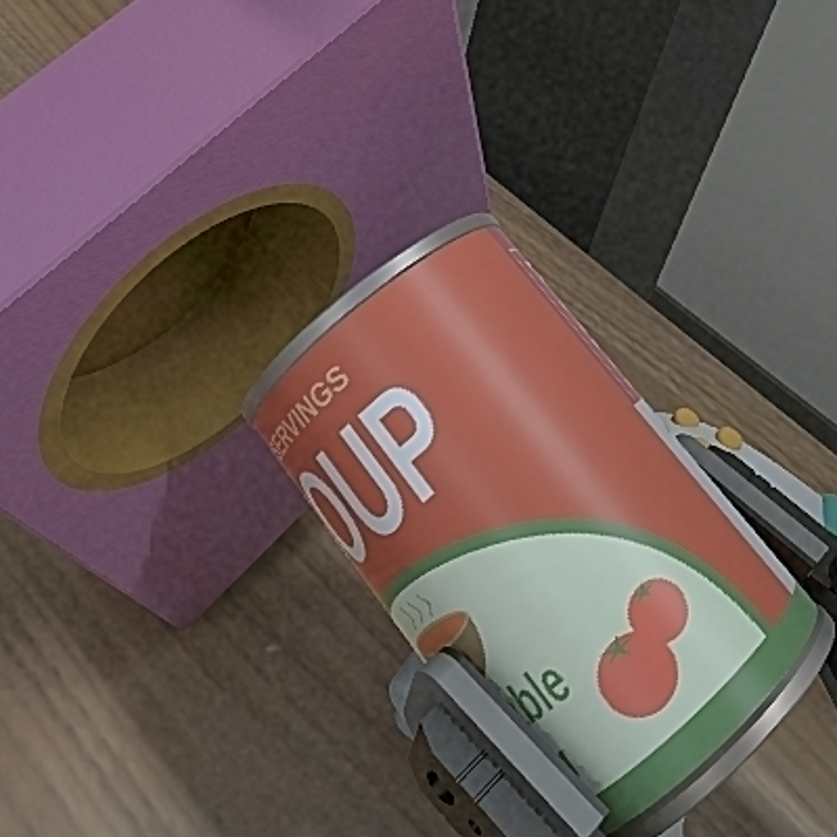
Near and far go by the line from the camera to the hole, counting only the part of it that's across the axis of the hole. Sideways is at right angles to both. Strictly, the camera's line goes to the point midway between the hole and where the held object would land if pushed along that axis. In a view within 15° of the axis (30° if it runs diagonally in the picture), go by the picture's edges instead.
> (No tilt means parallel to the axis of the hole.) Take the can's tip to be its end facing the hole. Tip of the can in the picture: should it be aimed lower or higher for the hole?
lower

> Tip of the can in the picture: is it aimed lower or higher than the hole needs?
higher

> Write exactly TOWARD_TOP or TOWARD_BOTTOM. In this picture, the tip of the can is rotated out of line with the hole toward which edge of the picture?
TOWARD_TOP

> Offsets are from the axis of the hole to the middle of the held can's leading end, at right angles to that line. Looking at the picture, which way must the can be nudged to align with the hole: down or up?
Down

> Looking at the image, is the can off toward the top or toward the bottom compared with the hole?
It's off toward the top of the image.

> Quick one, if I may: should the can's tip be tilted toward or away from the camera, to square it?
Away

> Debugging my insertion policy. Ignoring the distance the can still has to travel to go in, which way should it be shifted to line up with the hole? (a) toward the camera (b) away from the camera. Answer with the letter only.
a

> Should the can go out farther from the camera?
No

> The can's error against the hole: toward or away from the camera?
Away
